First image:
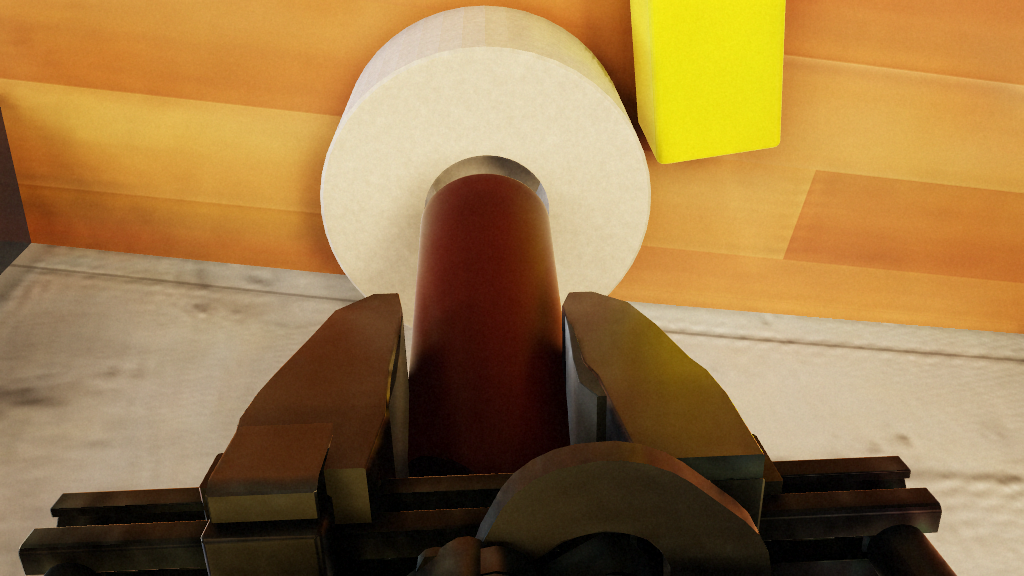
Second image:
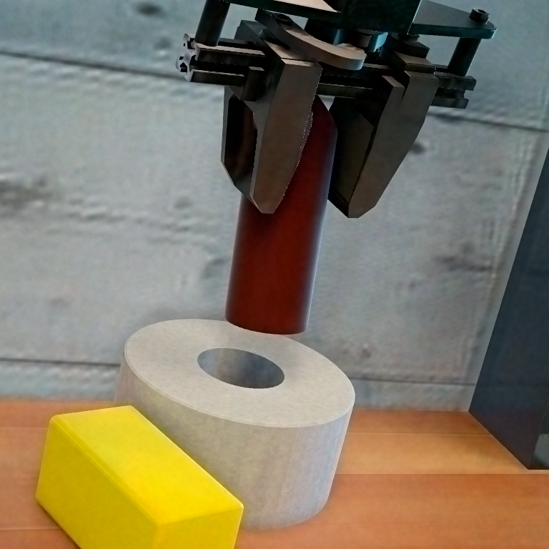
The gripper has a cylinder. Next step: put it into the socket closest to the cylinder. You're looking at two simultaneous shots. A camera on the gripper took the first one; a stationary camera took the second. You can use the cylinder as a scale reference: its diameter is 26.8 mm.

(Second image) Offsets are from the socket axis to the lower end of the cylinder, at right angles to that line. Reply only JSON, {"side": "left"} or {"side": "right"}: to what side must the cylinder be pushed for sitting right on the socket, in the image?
{"side": "left"}

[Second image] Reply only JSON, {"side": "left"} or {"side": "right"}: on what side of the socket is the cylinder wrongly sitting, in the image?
{"side": "right"}

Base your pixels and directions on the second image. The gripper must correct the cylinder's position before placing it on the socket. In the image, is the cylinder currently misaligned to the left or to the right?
To the right

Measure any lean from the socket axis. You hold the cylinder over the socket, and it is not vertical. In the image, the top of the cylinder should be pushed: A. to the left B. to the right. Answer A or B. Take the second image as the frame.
B

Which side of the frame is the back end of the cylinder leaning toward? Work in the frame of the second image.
Left

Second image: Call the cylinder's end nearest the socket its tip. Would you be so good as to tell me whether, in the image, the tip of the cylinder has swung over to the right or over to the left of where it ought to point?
It has swung 5° over to the right.

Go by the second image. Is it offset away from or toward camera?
Toward

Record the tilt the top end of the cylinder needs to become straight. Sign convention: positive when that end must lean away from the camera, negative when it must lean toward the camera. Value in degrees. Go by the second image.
-7°

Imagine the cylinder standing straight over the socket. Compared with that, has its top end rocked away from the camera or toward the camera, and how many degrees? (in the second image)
Away from the camera, 7 degrees.

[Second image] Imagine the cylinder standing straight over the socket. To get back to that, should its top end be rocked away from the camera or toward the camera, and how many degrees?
Toward the camera, 7 degrees.
